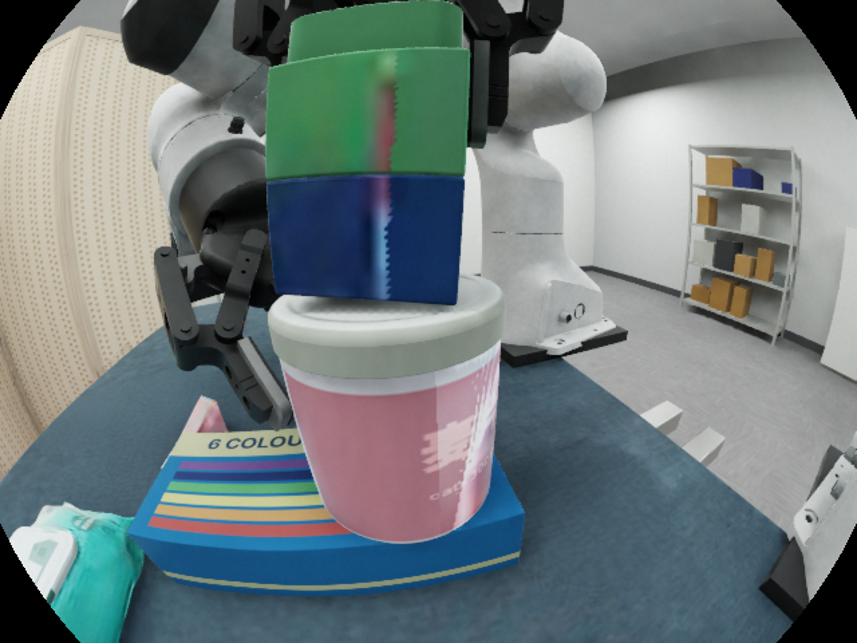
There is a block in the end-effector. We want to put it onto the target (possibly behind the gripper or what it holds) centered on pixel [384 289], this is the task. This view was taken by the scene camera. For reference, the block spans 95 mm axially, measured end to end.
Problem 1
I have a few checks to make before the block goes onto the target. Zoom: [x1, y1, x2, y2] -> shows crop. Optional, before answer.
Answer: [70, 0, 590, 520]
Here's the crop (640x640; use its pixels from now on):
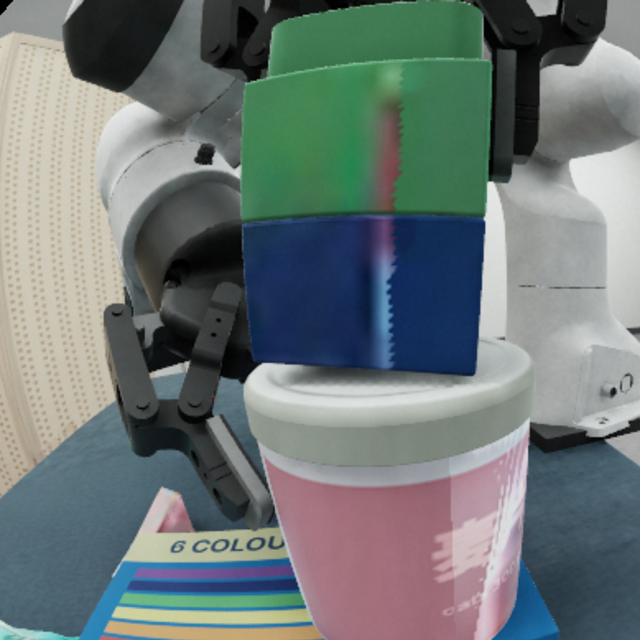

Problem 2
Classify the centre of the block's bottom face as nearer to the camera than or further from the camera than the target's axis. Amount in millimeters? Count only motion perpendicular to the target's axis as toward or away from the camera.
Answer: Hard to tell from this view: somewhere between 3.0 mm nearer and 7.0 mm further. A closer look or another angle would help.

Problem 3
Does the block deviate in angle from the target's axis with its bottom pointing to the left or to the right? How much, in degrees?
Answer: 3 deg left

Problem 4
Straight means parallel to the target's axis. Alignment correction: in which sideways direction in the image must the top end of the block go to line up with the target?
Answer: Left

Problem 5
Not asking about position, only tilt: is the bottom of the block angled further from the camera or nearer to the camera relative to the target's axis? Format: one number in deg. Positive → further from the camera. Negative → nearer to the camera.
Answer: 6
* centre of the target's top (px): [387, 357]
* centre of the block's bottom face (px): [382, 336]
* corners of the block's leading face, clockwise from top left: [251, 363], [328, 312], [478, 319], [475, 378]
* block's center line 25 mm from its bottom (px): [382, 258]
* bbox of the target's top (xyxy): [244, 330, 532, 409]
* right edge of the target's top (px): [525, 347]
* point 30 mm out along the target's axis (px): [381, 263]
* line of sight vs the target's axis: 77 deg
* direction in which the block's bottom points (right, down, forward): [-0.04, 0.91, 0.42]
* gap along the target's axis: 6.8 mm
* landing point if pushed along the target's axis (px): [384, 356]
